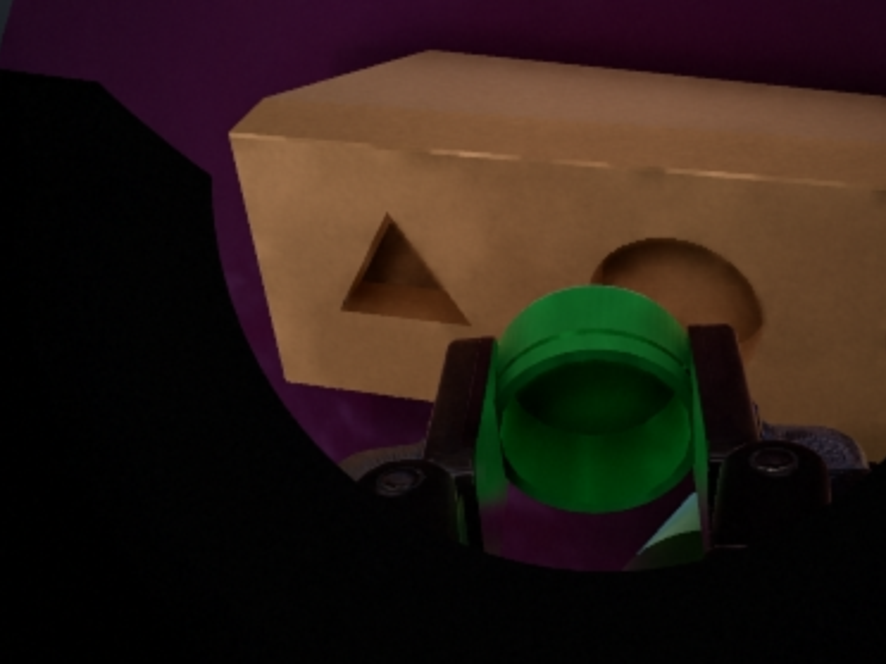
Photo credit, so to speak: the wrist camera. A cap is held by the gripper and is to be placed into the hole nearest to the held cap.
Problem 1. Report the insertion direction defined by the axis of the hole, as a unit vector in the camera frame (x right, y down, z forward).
[0.29, -0.52, 0.80]
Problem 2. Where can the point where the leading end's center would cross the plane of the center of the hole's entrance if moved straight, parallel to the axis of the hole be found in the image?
[648, 239]
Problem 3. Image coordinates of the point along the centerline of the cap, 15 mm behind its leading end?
[595, 427]
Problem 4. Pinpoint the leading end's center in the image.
[593, 359]
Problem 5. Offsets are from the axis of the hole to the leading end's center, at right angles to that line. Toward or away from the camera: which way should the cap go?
Away from the camera
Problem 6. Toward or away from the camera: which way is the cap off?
Toward the camera
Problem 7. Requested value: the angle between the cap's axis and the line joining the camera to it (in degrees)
38 deg
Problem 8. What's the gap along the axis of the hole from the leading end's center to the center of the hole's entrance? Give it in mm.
33.2 mm
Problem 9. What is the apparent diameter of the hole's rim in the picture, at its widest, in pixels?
182 px
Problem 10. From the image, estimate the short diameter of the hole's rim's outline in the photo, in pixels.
142 px
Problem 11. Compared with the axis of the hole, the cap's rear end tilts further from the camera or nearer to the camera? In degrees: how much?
nearer, 5 deg
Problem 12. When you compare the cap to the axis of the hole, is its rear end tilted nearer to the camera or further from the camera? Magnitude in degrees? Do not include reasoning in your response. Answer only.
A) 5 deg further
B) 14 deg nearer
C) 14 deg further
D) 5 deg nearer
D
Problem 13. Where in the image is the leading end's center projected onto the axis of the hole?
[624, 440]
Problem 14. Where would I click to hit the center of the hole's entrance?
[673, 314]
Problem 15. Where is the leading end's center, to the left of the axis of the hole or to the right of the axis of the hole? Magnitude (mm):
left, 8.8 mm
